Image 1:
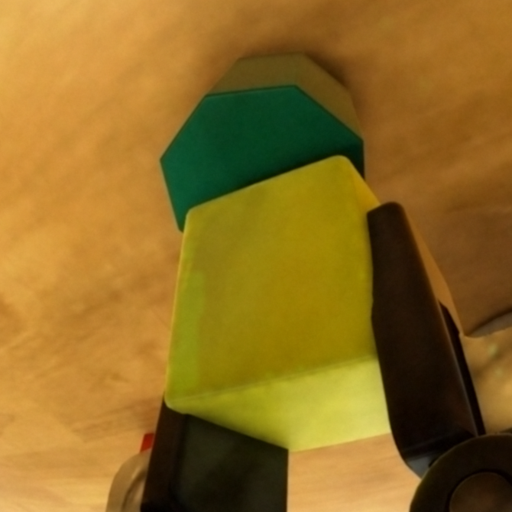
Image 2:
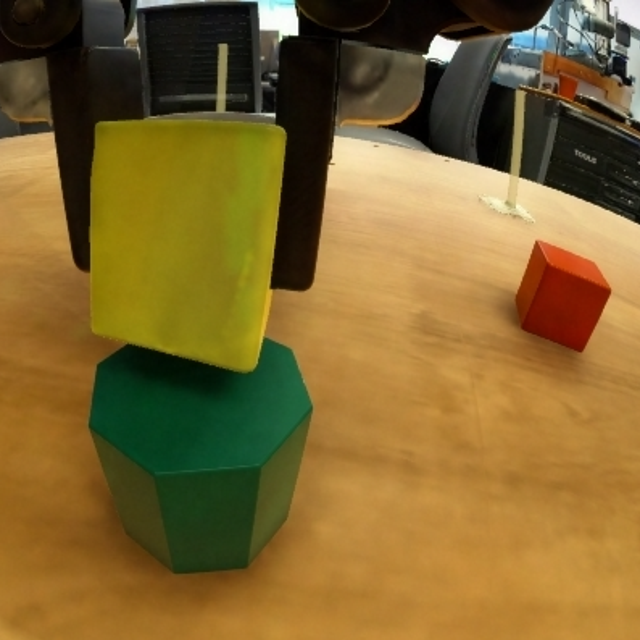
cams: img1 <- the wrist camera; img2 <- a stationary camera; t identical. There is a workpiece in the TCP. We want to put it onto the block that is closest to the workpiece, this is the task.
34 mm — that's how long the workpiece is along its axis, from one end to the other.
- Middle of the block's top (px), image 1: (263, 188)
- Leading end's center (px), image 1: (305, 230)
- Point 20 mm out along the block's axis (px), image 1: (250, 250)
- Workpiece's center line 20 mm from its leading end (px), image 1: (316, 327)
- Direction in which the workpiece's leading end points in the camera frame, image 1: [-0.08, -0.76, 0.64]
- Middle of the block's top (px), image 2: (197, 383)
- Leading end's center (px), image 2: (187, 322)
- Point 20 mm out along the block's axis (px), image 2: (192, 280)
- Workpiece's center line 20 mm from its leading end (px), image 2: (194, 211)
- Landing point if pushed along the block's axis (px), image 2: (188, 349)
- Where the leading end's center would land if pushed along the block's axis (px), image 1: (306, 213)
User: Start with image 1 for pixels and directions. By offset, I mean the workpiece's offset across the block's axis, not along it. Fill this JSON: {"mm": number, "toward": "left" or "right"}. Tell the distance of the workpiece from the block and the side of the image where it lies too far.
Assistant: {"mm": 8.5, "toward": "right"}
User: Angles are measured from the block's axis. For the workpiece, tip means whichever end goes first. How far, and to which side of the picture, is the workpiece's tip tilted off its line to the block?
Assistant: 7° to the left
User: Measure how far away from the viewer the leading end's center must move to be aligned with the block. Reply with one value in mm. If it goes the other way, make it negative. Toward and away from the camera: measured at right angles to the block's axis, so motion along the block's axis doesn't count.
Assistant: -4.3
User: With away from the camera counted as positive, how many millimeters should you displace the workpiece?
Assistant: -4.3 mm
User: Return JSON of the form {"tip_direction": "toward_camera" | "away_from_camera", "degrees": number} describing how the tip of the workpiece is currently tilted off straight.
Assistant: {"tip_direction": "toward_camera", "degrees": 13}
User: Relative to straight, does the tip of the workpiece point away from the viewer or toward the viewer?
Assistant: toward
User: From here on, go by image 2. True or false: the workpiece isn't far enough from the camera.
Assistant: False
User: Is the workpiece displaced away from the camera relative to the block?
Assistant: Yes
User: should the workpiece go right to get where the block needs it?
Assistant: yes
